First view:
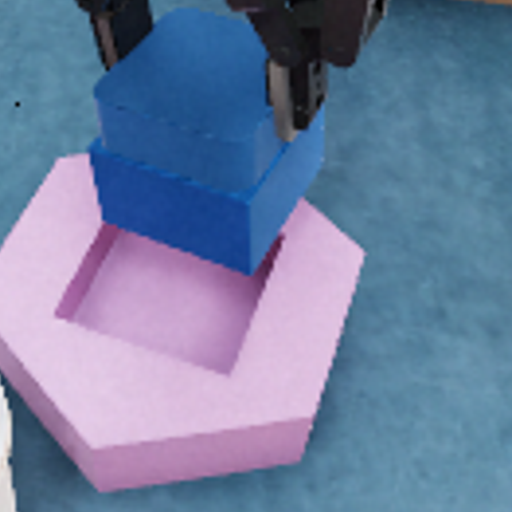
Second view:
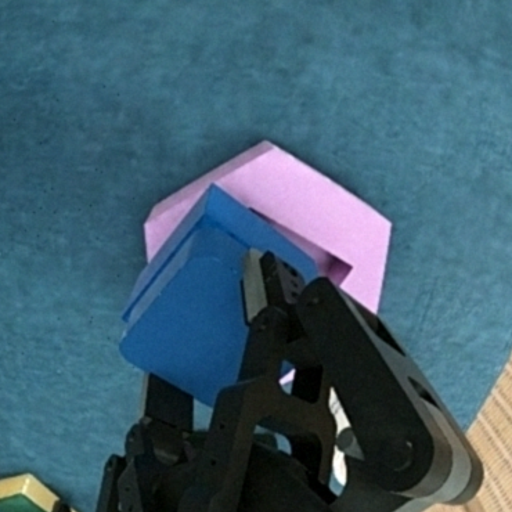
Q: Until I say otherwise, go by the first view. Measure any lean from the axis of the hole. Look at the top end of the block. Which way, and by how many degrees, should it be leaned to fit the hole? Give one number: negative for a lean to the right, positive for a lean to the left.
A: -7°

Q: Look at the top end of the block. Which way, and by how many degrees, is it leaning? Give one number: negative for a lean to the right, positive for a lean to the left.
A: +7°

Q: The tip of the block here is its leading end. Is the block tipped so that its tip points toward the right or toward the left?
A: Its tip points toward the right.

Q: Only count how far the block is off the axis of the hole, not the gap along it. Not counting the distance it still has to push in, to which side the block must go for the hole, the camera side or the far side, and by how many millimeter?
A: To the camera side, 29.6 mm.

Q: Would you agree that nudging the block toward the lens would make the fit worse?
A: No

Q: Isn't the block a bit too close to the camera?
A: No

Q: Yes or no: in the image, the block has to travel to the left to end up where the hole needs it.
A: Yes

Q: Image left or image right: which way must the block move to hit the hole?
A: Image left

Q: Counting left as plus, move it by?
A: 14.2 mm

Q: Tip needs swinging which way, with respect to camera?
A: Away from the camera.

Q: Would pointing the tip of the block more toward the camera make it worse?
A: Yes

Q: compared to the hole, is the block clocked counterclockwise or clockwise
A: clockwise
